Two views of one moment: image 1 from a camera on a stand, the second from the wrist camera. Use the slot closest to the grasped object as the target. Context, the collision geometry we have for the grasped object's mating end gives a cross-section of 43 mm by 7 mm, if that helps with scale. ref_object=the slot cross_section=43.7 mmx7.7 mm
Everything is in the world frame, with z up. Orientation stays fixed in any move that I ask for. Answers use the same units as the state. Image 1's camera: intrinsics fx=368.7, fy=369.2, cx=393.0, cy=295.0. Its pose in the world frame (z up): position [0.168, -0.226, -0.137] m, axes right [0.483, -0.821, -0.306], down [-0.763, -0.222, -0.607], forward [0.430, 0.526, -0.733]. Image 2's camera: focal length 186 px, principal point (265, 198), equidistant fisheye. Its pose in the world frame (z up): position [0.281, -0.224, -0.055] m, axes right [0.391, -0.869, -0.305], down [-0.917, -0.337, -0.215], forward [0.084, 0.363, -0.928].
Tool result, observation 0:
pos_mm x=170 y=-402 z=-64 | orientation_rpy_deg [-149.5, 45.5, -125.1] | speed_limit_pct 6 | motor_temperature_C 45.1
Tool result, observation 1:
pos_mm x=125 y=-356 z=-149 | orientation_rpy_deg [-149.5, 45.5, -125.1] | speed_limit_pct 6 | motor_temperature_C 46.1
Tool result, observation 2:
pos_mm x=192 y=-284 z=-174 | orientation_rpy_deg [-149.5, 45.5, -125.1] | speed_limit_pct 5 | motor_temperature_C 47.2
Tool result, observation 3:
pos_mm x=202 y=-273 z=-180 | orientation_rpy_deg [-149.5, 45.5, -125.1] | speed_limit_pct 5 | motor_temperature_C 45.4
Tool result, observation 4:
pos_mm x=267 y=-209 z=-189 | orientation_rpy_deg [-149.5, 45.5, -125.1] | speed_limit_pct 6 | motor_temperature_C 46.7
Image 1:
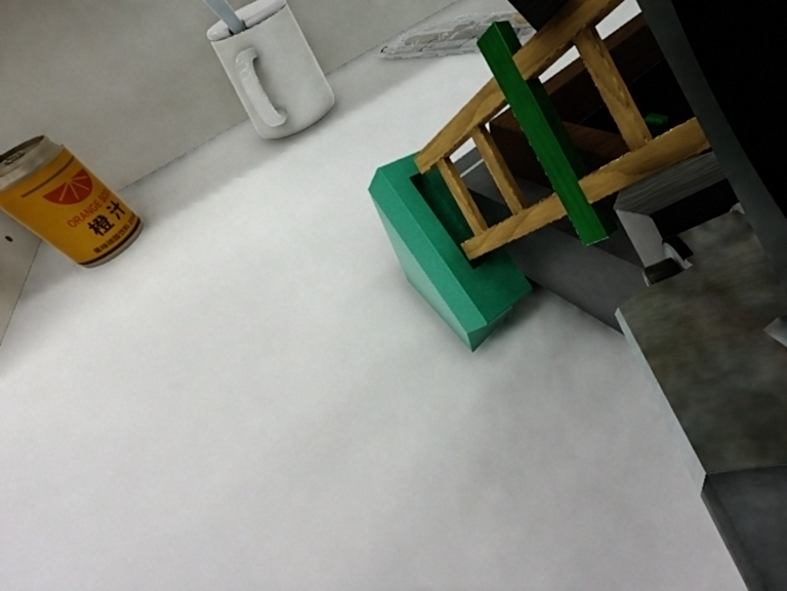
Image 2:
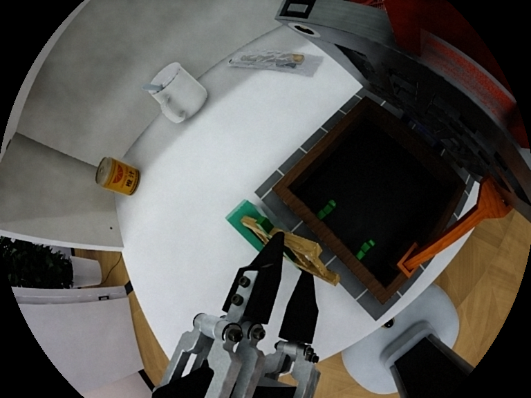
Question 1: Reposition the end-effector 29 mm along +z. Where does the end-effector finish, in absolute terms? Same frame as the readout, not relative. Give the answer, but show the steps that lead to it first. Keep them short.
Now at x=267 y=-209 z=-189
Move by x=0 y=0 z=29
x: 267 + 0 = 267
y: -209 + 0 = -209
z: -189 + 29 = -160
Answer: x=267 y=-209 z=-160

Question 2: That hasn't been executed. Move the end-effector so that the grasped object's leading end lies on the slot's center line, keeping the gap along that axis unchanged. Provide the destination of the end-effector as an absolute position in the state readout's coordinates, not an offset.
x=267 y=-211 z=-191
